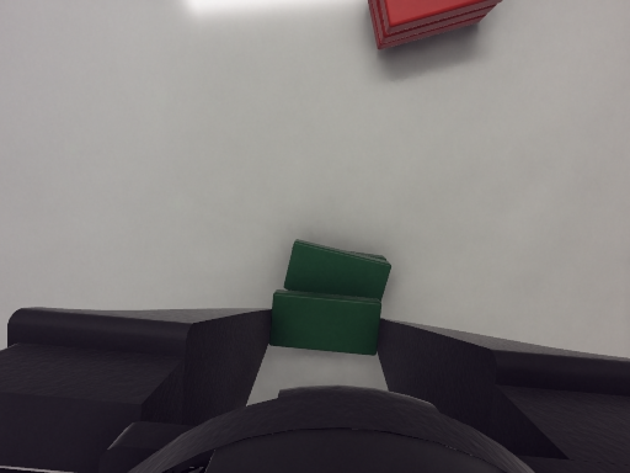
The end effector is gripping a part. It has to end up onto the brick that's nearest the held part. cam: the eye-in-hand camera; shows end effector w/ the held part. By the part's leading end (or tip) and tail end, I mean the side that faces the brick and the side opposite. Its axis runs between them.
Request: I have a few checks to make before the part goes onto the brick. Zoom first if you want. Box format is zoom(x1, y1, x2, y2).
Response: zoom(200, 170, 440, 410)
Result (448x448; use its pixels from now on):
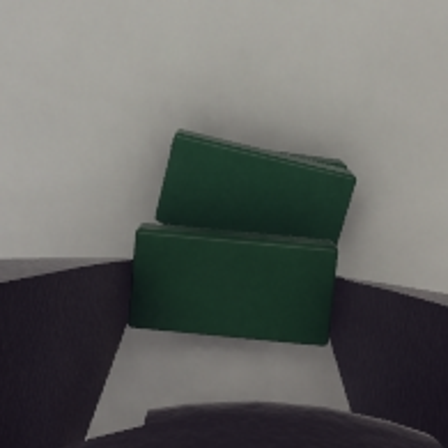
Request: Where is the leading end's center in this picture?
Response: (231, 278)
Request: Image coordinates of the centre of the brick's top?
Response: (255, 200)
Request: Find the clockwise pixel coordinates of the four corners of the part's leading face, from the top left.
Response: (139, 221), (333, 239), (323, 334), (131, 316)
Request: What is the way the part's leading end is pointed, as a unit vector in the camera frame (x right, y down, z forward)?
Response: [0.02, -0.07, 1.00]
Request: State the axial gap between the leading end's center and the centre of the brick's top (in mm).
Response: 7 mm
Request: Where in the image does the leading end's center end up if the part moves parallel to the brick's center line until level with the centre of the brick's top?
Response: (231, 264)
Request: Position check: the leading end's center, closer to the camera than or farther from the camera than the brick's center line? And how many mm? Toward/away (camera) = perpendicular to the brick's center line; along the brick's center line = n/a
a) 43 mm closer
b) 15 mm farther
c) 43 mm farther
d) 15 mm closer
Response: b
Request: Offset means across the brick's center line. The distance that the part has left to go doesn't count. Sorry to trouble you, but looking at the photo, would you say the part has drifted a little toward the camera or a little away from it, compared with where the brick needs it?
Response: away
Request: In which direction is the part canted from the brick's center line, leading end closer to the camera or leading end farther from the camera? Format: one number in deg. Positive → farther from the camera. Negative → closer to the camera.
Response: 6
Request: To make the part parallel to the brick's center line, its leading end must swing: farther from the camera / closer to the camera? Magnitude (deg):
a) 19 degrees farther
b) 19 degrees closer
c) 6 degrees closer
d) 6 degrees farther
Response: c
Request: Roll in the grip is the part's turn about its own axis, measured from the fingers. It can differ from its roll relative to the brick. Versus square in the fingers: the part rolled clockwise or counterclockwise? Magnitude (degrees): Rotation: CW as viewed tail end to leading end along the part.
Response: Clockwise, 1 degree
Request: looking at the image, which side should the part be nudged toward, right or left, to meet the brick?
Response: right
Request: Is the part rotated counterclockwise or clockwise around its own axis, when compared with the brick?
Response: Counterclockwise
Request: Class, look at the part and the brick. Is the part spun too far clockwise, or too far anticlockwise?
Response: anticlockwise
